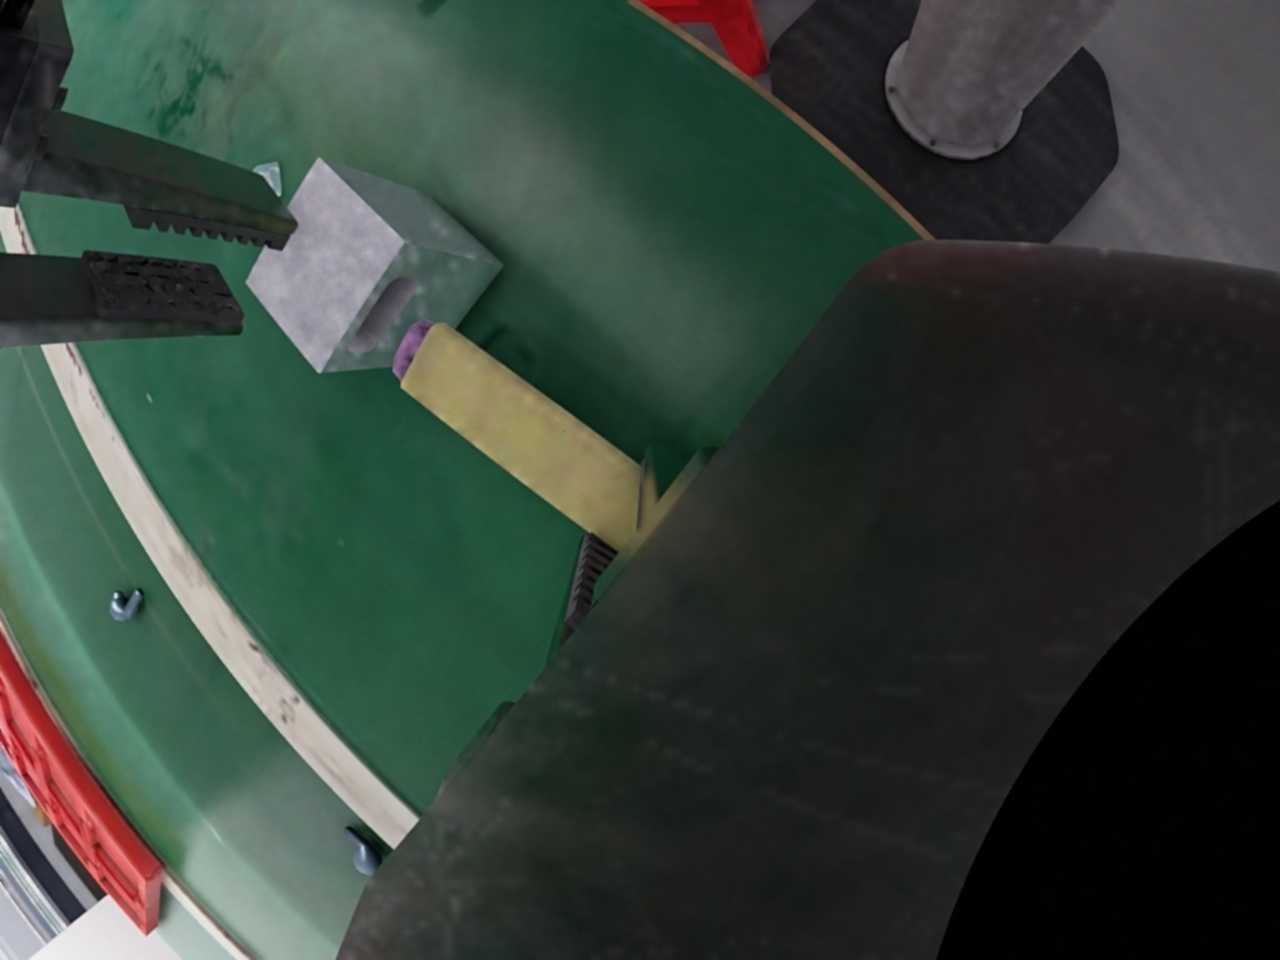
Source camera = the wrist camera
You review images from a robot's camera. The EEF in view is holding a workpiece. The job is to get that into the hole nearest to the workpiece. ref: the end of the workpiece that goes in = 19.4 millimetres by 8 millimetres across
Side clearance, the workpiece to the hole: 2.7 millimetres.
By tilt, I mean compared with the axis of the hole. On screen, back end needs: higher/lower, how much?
Lower, 8°
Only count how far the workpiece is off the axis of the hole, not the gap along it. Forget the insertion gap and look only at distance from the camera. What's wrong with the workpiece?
Too close to the camera.
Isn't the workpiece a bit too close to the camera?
Yes
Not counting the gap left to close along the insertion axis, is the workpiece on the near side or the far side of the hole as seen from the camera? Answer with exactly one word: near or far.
near
